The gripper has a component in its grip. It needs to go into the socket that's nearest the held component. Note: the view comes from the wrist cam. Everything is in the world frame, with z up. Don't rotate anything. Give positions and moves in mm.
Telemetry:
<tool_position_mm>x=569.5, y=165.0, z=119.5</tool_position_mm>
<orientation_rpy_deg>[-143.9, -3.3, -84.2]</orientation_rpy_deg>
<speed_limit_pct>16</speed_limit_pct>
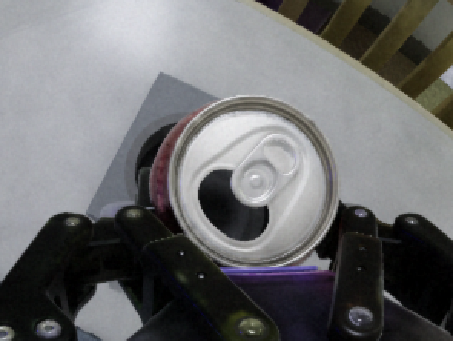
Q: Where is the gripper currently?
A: x=569.5, y=165.0, z=119.5
